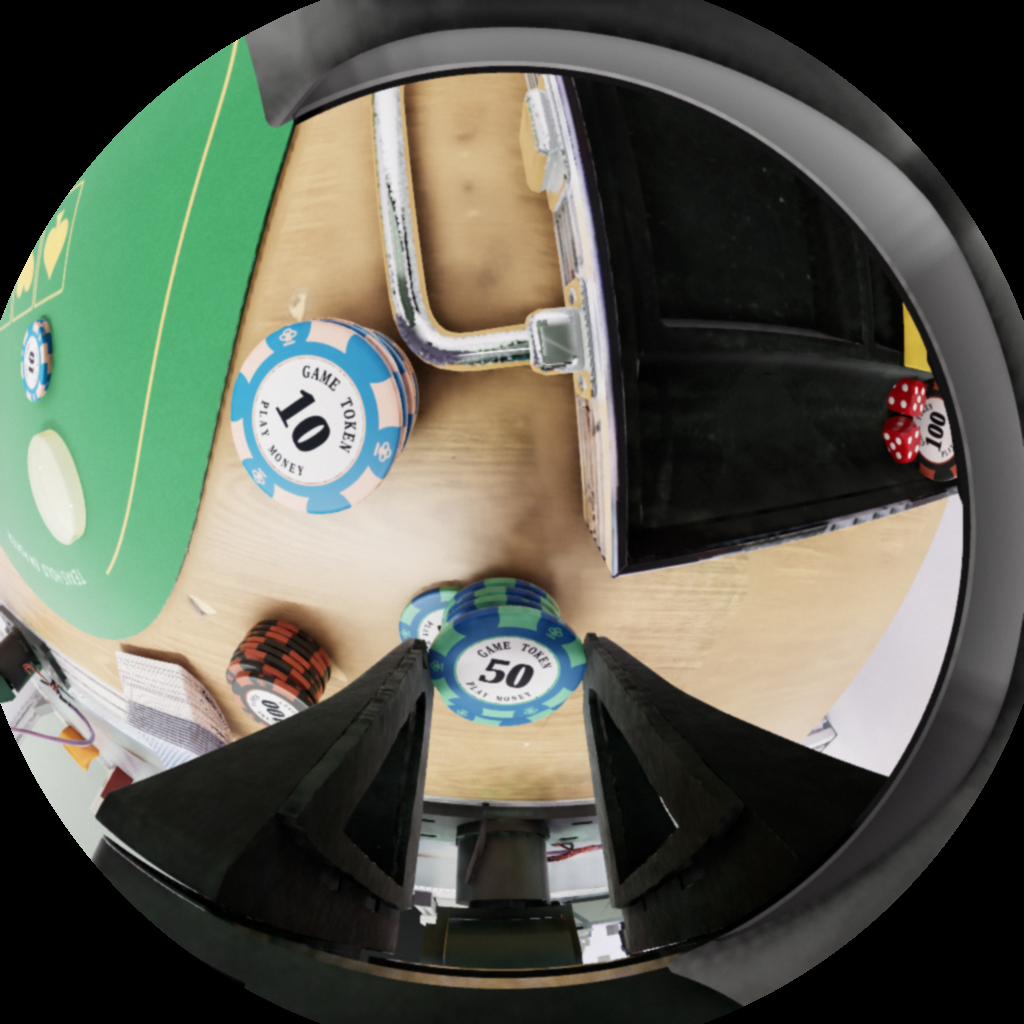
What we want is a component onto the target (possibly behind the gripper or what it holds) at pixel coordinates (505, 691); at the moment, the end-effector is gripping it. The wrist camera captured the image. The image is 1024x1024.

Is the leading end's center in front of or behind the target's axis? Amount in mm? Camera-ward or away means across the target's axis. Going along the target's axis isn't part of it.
16.5 mm in front

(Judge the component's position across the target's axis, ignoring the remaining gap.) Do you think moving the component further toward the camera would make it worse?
Yes

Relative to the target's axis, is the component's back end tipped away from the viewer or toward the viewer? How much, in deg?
1° toward

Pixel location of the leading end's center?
(506, 664)

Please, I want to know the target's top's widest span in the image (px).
137

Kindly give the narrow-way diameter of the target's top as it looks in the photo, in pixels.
83

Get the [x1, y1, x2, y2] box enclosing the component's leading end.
[429, 603, 584, 709]

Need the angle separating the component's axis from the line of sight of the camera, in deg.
47

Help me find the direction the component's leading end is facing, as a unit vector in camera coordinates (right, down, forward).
[-0.03, -0.40, 0.92]

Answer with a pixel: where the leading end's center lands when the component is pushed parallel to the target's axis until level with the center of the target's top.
(506, 653)
